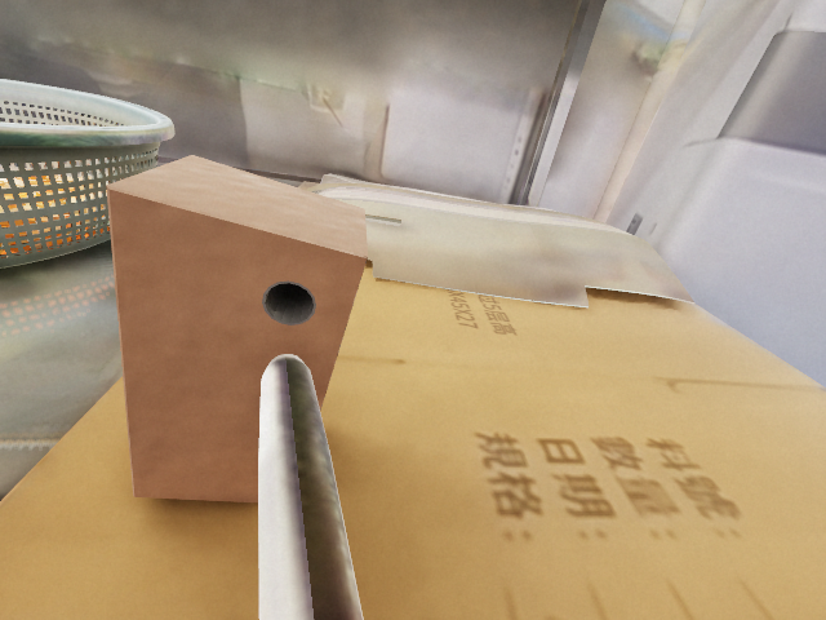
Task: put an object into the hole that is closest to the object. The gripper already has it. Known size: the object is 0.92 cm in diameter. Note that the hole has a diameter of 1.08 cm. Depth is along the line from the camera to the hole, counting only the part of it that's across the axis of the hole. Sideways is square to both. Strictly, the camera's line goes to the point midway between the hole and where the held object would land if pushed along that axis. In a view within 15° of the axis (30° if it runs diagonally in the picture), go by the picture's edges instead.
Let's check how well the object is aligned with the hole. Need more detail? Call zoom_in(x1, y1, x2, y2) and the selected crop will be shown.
zoom_in(140, 240, 410, 510)
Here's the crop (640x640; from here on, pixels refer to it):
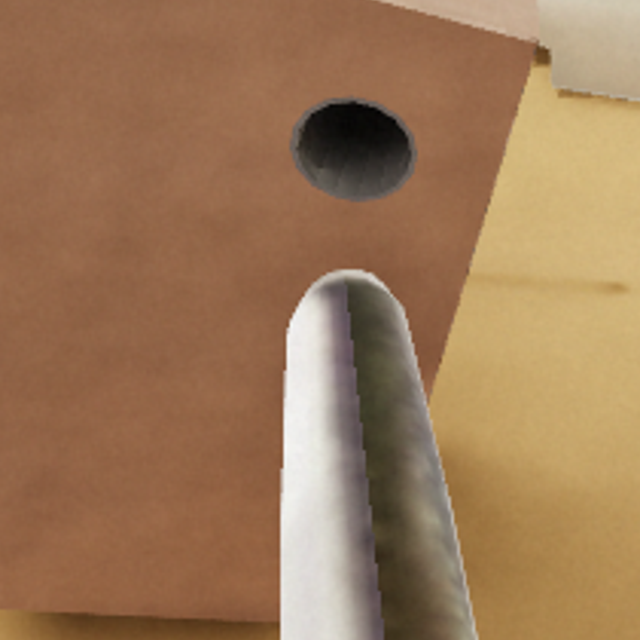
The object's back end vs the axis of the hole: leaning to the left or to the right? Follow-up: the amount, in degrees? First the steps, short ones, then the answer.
Leading end at (345, 295)
20 mm back along its center line: (368, 518)
If it were straight, that would be at (282, 531)
The difference has a component of 80.0 px to the right
At about 18.16 px/mm, that's 80.0 / 18.16 = 4.4 mm
Its back end leans asin(4.4 / 20) = 13° that way, so its leading end points to the left
Final answer: right, 13 degrees
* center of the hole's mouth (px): (354, 151)
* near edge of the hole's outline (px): (368, 104)
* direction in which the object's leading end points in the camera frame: [-0.36, -0.52, 0.77]
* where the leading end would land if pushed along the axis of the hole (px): (382, 153)
